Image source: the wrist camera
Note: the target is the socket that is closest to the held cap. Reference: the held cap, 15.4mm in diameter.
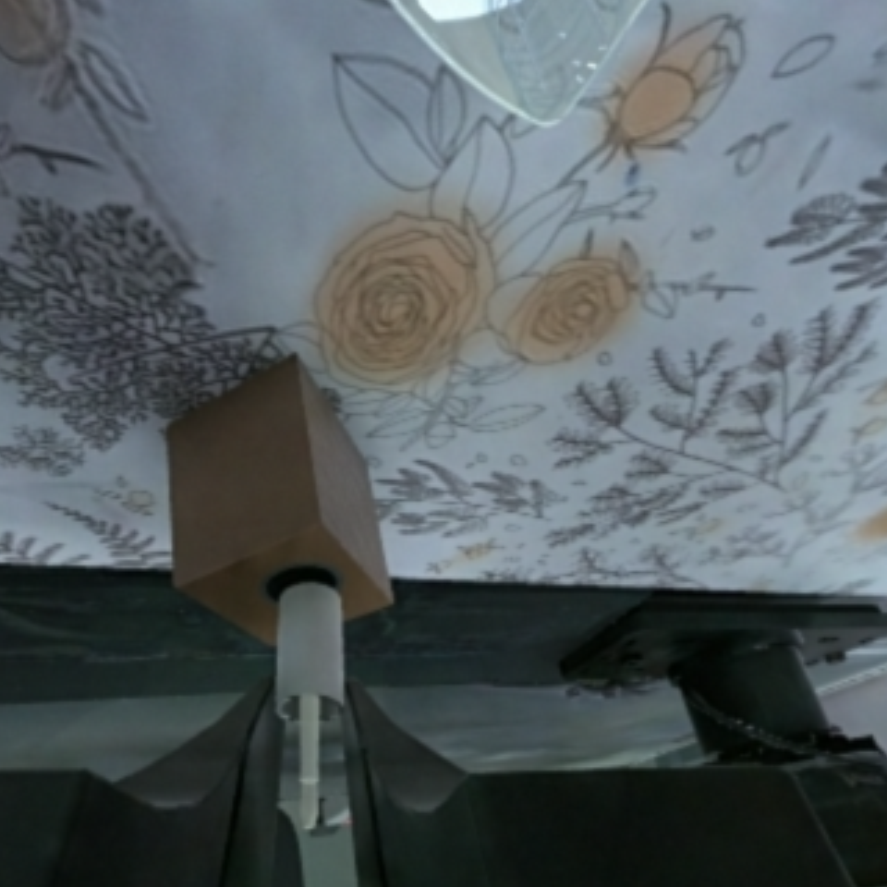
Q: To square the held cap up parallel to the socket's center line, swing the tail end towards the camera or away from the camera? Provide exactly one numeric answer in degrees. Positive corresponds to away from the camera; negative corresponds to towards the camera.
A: 7
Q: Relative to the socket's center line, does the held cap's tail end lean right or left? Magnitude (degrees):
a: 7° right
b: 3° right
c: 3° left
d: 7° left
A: d
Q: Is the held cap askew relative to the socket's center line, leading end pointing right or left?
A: Right
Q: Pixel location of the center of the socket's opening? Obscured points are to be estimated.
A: (301, 586)
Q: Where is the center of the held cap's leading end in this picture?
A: (310, 600)
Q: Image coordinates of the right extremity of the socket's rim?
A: (337, 581)
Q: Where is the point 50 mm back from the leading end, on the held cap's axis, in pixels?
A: (309, 792)
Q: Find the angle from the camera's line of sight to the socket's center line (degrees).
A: 59°
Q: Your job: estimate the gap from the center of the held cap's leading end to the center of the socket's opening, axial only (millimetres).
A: 3.1 mm
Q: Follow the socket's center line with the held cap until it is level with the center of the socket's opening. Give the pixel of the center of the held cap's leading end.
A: (308, 589)
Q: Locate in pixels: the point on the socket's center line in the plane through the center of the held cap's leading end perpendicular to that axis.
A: (303, 597)
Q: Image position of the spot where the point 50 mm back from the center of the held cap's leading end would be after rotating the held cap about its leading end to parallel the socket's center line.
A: (337, 797)
